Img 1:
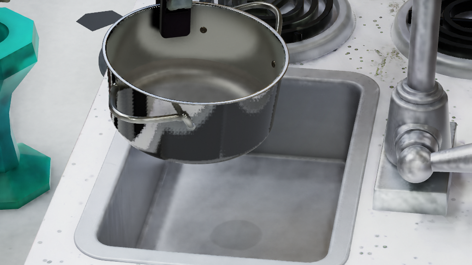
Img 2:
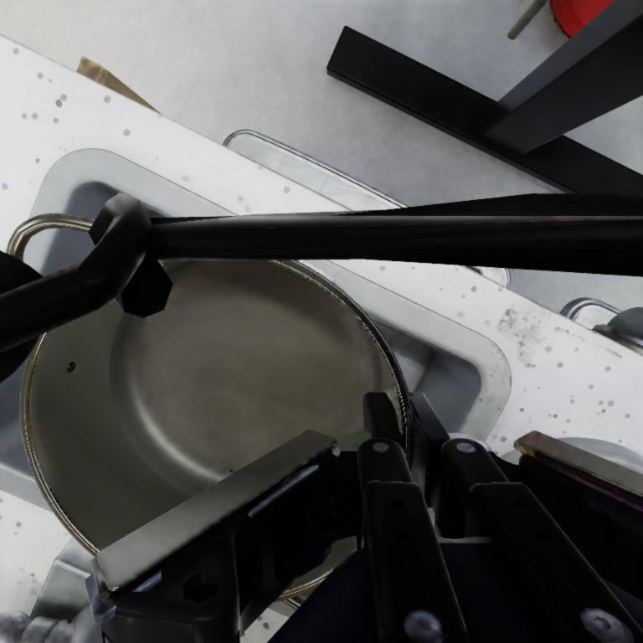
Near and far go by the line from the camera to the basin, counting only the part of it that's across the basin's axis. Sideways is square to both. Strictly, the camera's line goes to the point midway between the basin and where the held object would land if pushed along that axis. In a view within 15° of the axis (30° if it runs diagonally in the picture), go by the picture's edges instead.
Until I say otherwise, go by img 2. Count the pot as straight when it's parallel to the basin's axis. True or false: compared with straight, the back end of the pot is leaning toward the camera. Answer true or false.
false
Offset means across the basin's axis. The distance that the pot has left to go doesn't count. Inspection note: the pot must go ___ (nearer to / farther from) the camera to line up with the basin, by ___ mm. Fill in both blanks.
Farther from, 33 mm
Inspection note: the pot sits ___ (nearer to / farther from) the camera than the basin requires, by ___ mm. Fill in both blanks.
Nearer to, 33 mm
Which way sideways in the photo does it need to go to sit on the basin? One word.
left
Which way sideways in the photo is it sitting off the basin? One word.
right
